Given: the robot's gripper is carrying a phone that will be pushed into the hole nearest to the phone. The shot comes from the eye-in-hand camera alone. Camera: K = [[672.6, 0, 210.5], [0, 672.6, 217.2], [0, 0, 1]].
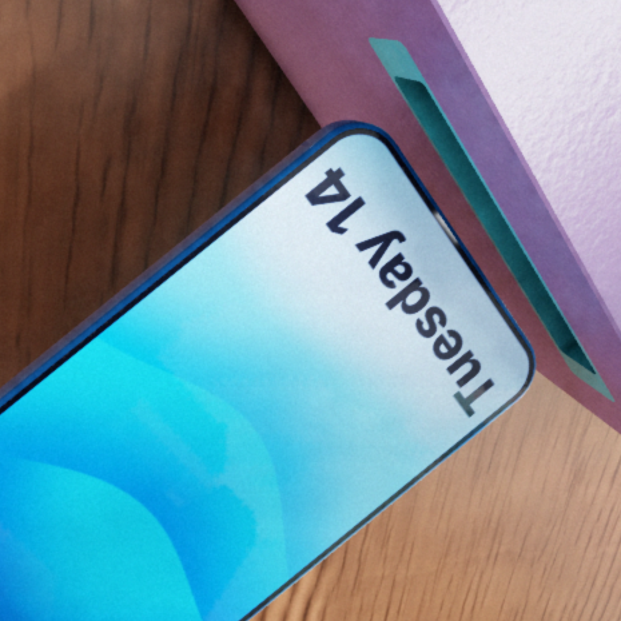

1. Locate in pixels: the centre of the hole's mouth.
(502, 236)

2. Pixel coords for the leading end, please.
(460, 244)

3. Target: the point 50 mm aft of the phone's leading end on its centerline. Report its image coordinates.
(274, 394)

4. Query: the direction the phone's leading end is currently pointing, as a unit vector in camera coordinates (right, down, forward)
[0.78, -0.63, 0.01]

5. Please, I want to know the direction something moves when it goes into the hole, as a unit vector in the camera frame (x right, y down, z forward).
[0.78, -0.63, -0.02]

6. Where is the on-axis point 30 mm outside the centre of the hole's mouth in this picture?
(385, 328)

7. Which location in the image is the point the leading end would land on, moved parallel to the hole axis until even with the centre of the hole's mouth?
(484, 225)

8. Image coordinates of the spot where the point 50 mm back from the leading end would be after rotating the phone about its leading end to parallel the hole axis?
(273, 392)

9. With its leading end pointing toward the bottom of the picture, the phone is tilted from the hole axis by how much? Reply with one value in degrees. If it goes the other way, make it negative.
-1

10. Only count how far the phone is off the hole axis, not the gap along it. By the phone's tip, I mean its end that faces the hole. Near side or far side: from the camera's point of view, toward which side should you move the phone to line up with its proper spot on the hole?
Near side

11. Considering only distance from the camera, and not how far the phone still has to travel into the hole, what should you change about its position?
Move it closer to the camera

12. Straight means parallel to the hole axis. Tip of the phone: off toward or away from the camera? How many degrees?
Away, 2°

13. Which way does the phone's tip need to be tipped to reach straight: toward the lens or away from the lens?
Toward the lens, by 2°.

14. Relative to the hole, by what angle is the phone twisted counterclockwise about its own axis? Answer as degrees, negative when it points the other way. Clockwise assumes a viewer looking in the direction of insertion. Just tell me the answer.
5
